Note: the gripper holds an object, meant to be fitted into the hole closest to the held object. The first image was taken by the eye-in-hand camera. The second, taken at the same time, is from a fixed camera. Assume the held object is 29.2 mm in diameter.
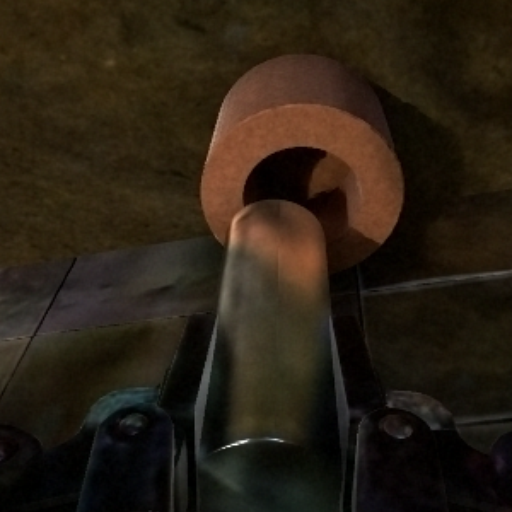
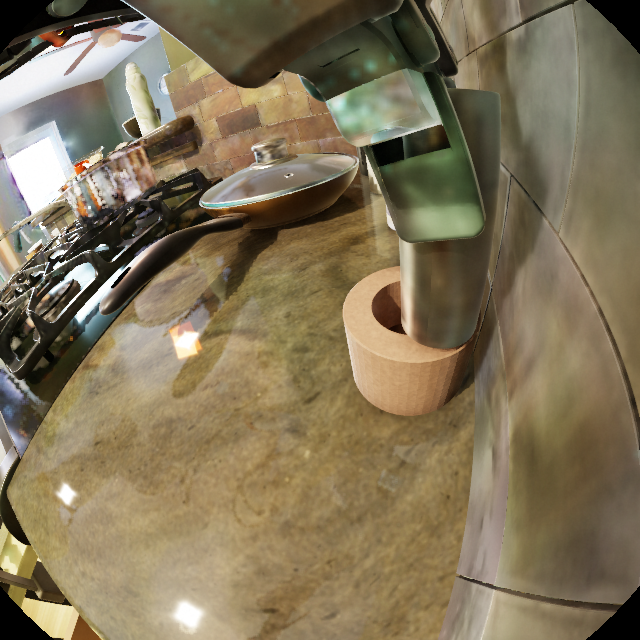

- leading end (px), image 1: (275, 240)
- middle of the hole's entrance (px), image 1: (302, 200)
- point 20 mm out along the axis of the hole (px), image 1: (303, 241)
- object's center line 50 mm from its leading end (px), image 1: (270, 372)
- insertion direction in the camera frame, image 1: [0.01, -0.54, 0.84]
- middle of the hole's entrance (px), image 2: (412, 304)
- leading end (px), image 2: (438, 320)
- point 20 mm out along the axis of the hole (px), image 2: (413, 263)
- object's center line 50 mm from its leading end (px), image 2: (446, 189)
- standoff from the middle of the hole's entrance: 2.0 mm
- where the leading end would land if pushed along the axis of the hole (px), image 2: (438, 324)
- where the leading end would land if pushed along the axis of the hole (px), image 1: (275, 236)
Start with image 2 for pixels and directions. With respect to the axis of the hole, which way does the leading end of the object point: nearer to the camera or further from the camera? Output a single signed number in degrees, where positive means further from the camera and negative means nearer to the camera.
-1
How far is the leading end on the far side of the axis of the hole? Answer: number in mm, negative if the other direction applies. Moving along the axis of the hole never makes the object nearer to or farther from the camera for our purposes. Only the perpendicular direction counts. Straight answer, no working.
-9.8
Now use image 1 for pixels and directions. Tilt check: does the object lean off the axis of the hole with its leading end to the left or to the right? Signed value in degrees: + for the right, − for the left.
0
